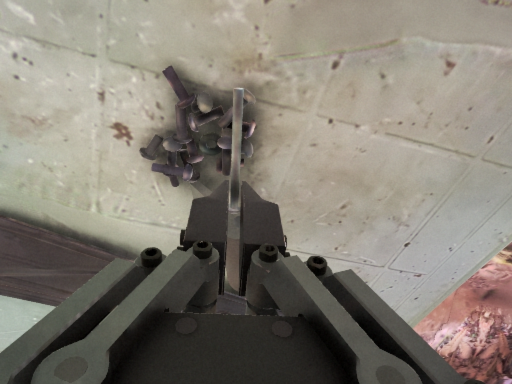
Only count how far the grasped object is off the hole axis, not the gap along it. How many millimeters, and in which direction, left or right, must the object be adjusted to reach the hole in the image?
2.8 mm, right
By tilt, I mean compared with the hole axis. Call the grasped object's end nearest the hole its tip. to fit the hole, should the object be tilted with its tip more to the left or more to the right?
right
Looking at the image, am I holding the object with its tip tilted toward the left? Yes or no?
Yes
